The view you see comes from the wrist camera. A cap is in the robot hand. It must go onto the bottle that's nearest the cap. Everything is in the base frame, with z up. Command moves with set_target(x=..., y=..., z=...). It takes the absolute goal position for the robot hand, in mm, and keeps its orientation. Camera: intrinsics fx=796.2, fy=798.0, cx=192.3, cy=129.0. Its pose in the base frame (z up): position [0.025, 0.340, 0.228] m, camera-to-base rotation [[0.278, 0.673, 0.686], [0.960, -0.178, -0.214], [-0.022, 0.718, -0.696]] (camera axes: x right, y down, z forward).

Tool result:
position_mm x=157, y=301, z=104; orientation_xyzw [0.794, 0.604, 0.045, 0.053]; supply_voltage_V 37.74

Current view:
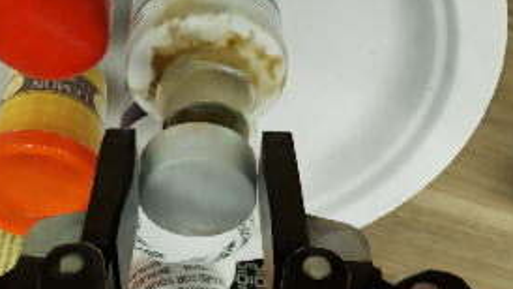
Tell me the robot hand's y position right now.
301
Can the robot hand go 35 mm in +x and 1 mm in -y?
set_target(x=192, y=300, z=104)
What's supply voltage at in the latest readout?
37.74 V
